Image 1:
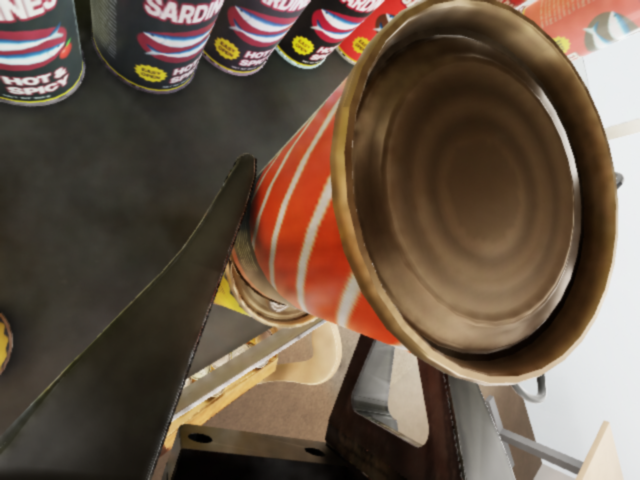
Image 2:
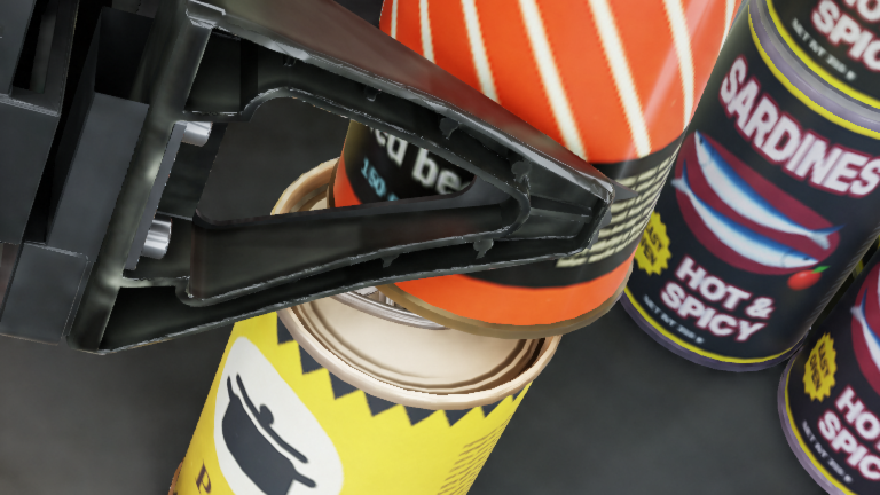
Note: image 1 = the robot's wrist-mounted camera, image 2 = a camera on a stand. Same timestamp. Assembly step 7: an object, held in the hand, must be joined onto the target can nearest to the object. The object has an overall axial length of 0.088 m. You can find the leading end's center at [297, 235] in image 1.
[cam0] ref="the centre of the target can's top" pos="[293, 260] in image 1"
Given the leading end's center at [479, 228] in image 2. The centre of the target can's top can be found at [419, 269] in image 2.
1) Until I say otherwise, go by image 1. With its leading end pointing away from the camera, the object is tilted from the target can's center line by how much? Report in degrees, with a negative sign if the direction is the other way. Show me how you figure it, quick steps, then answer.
If it were straight, the object would be seen about 29° from end-on
It's seen about 20° from end-on
Its back end leans 29 - 20 = 9° closer to the camera, so its leading end points farther from the camera
So: 9
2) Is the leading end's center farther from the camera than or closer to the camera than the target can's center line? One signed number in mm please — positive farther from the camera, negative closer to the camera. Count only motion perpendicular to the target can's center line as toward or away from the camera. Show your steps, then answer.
Image 1: leading end at [297, 235], target can at [293, 260]
Image 2: leading end at [479, 228], target can at [419, 269]
Let g be the gap along the axis, d the offset away from image 1's camera, and s the offset downward in image 1
s ≈ -9.9 mm
In image 1 it looks 1.5 mm out along the axis: 0.47 g + 0.88 d + 0.07 s = 1.5
In image 2 it looks 10.6 mm out along the axis: 0.67 g - 0.53 d - 0.52 s = 10.6
Solving: g = 7.1 mm, d = -1.3 mm
So: -1.3
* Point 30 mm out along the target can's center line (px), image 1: [336, 259]
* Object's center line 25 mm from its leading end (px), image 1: [324, 228]
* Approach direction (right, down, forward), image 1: [-0.54, 0.06, 0.84]
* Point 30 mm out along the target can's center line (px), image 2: [473, 155]
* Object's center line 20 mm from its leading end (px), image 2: [510, 139]
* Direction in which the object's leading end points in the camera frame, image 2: [-0.24, 0.72, 0.65]
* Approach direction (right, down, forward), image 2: [-0.30, 0.61, 0.73]
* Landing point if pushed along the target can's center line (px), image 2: [466, 254]
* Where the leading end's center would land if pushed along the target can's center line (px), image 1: [288, 236]
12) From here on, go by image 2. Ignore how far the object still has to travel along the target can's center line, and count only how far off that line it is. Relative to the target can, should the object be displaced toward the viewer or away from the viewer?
Toward the viewer
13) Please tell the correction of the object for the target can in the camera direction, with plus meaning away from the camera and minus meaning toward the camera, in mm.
-8.0 mm
